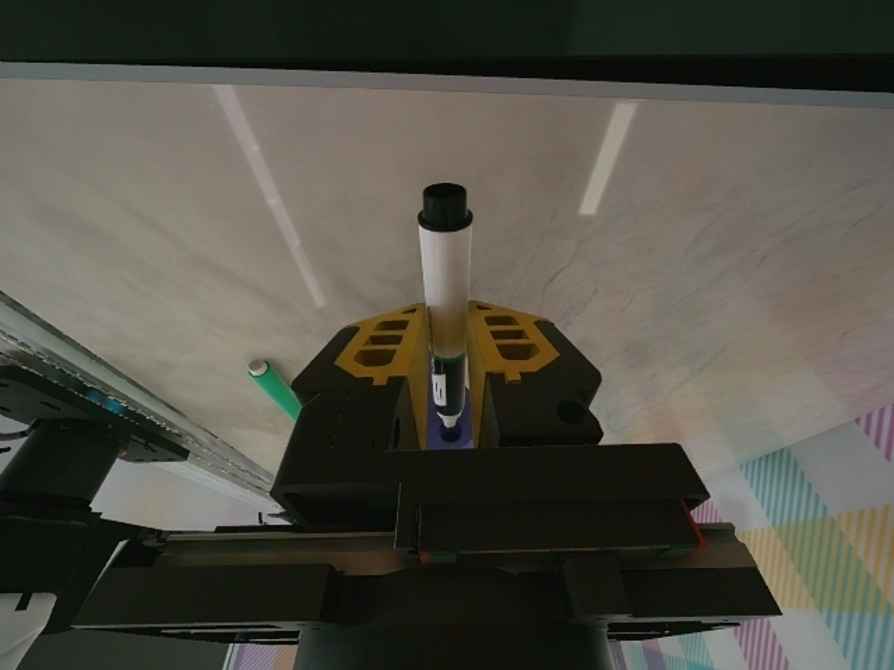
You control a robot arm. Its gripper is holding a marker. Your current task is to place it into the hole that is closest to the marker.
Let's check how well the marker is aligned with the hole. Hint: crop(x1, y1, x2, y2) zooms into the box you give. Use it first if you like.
crop(370, 370, 510, 510)
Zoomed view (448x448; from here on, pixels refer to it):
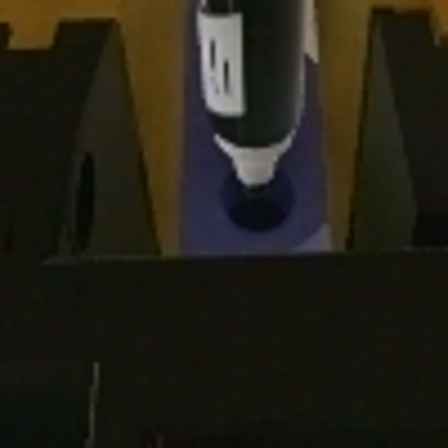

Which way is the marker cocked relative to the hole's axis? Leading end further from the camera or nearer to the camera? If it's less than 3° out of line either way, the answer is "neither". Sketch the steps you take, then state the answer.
If it were straight, the marker would be seen about 21° from end-on
It's seen about 30° from end-on
Its rear end leans 30 - 21 = 9° further from the camera, so its leading end points nearer to the camera
=> nearer

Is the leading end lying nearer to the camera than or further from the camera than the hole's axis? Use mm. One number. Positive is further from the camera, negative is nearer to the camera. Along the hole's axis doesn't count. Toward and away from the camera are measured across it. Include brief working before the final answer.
Leading end at (255, 192), hole at (257, 195)
Gap along the axis ≈ 0.9 mm
Pushed straight in, it lands at (255, 194)
Its miss has a component of 1.1 px further from the camera
Scale that way ≈ 5.42 px/mm
Offset = 1.1 / 5.42 = 0.2 mm
=> +0.2
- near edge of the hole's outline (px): (256, 232)
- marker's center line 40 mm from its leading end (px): (252, 55)
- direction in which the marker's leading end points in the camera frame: [0.02, 0.72, 0.69]
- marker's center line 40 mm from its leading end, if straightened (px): (258, 89)
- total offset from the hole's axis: 0.4 mm
